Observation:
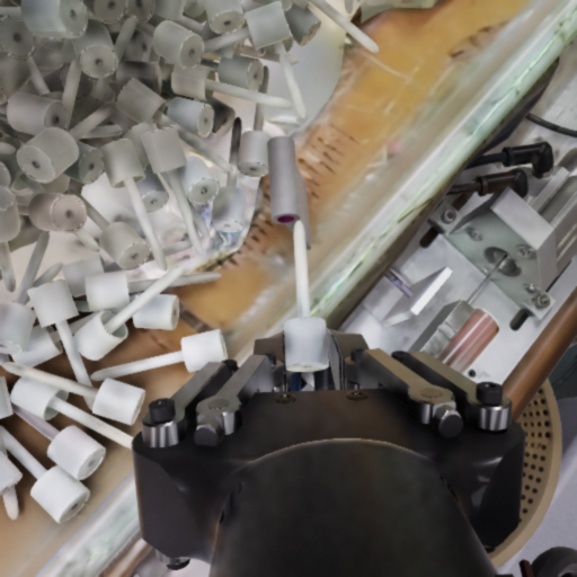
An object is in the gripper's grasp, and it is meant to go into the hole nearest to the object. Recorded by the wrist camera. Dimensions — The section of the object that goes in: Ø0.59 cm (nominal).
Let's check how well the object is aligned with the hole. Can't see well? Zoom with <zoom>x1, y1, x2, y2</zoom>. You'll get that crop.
<zoom>220, 180, 340, 300</zoom>
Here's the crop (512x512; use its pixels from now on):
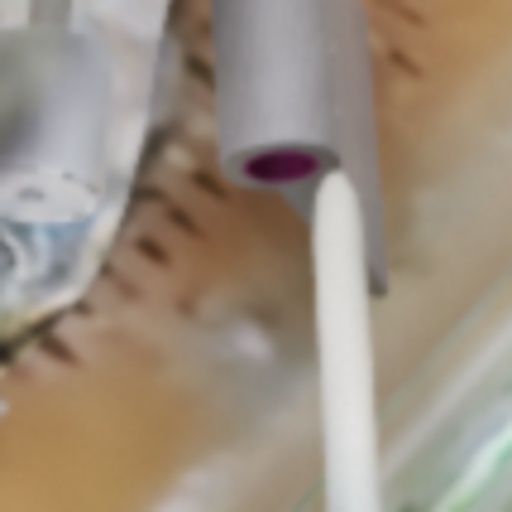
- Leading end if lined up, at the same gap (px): (281, 187)
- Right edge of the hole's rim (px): (314, 164)
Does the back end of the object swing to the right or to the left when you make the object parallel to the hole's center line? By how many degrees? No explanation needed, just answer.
Right, 1°
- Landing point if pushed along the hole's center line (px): (333, 152)
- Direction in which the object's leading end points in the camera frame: [-0.05, -0.94, 0.34]
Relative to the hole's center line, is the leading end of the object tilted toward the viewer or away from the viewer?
Away
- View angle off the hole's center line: 67°
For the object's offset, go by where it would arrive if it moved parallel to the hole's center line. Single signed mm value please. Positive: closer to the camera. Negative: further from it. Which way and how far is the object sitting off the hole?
3.1
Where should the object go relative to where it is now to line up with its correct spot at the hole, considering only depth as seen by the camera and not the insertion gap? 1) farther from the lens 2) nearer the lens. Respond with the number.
1
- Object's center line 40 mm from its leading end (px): (353, 498)
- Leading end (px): (334, 173)
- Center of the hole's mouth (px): (280, 166)
